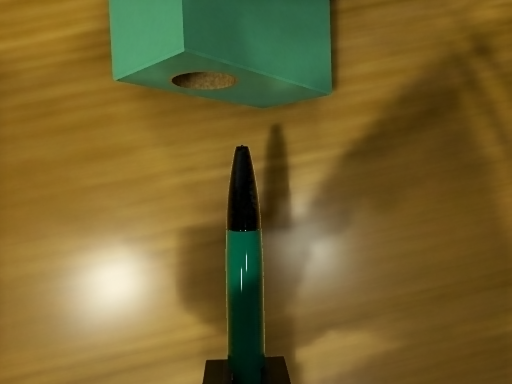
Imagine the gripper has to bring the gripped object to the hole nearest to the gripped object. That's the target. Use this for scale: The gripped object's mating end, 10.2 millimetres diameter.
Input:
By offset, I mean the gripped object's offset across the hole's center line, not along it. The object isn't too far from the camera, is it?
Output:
Yes, it is.
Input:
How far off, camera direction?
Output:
4 mm too far from the camera.
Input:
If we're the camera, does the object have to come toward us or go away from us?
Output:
toward us
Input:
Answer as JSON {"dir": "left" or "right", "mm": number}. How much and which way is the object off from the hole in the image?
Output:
{"dir": "right", "mm": 9}
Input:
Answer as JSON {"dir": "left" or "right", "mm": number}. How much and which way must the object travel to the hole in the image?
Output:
{"dir": "left", "mm": 9}
